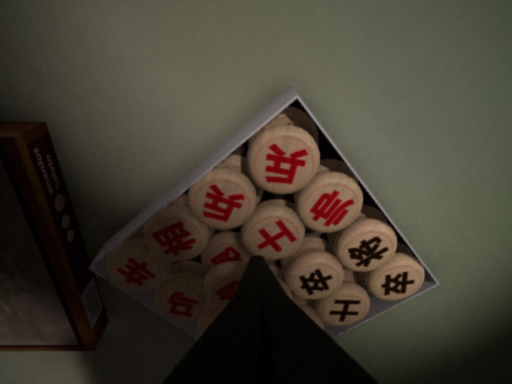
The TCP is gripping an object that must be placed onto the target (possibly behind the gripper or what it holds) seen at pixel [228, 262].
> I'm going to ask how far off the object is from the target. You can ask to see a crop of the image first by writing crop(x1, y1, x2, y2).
crop(180, 180, 300, 300)
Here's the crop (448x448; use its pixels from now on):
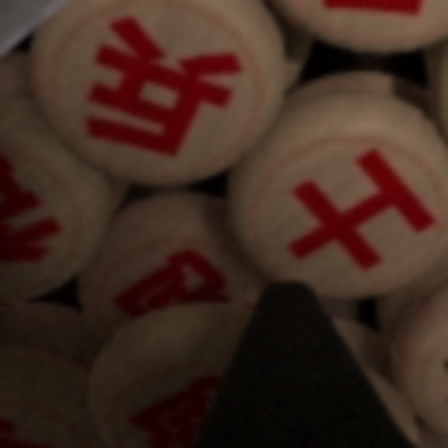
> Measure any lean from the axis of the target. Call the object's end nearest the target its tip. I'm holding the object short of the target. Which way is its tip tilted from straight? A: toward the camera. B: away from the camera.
A
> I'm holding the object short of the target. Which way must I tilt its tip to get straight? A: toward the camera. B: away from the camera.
B
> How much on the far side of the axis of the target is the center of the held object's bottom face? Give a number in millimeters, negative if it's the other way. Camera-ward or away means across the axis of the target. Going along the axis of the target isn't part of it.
+0.2
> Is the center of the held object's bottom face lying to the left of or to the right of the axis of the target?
Right
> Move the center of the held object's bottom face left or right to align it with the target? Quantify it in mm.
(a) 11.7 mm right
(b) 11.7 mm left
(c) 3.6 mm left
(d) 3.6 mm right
c
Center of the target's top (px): [182, 307]
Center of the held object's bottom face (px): [208, 365]
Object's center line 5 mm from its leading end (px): [207, 401]
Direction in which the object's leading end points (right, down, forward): [-0.02, -0.61, 0.80]
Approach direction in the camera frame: [-0.02, -0.49, 0.87]
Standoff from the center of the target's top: 9.2 mm
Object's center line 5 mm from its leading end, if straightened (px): [207, 397]
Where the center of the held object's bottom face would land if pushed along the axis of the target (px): [211, 310]
